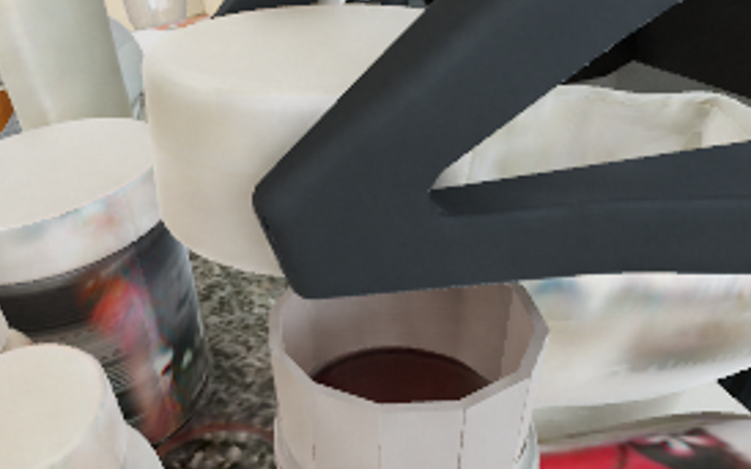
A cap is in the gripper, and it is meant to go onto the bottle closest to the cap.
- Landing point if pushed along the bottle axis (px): (307, 277)
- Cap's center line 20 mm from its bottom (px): (309, 52)
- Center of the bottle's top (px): (396, 318)
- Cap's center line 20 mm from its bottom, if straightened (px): (286, 54)
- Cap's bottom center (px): (300, 202)

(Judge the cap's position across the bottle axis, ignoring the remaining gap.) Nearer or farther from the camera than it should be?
farther

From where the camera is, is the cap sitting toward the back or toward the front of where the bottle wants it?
back

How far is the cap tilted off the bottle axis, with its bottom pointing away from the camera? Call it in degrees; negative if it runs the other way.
+0.3
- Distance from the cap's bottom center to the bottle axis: 16 mm
